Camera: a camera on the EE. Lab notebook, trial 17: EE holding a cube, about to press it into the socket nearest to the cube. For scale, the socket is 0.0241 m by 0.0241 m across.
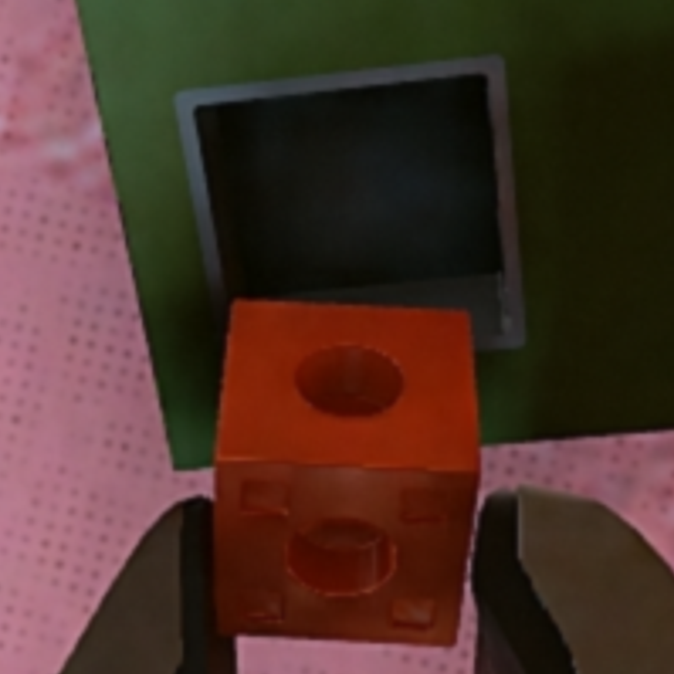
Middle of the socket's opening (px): x=355, y=223
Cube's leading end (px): x=344, y=393
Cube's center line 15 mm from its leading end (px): x=341, y=515
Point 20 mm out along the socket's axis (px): x=349, y=339
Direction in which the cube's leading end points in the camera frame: [0.05, -0.62, 0.78]
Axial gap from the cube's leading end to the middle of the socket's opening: 3.7 mm
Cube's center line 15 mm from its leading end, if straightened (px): x=338, y=491
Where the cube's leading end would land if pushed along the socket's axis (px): x=345, y=371

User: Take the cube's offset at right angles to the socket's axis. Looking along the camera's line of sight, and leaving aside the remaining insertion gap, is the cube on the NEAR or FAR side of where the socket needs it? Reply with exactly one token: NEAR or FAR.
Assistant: FAR

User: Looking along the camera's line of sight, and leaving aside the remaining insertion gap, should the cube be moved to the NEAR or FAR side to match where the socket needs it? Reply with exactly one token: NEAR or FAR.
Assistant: NEAR

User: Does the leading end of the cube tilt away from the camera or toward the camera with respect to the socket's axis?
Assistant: Toward

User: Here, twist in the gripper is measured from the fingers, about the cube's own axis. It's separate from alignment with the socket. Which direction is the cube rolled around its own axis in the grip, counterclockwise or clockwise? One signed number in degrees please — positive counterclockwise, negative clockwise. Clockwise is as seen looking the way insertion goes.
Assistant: -7

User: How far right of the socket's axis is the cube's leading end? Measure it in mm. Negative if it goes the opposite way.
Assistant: -0.1

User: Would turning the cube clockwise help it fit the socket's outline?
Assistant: No.

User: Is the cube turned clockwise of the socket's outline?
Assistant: Yes.

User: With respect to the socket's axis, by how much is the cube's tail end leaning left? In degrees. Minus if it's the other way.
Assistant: -1

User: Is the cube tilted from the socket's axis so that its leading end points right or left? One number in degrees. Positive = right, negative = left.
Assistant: -1
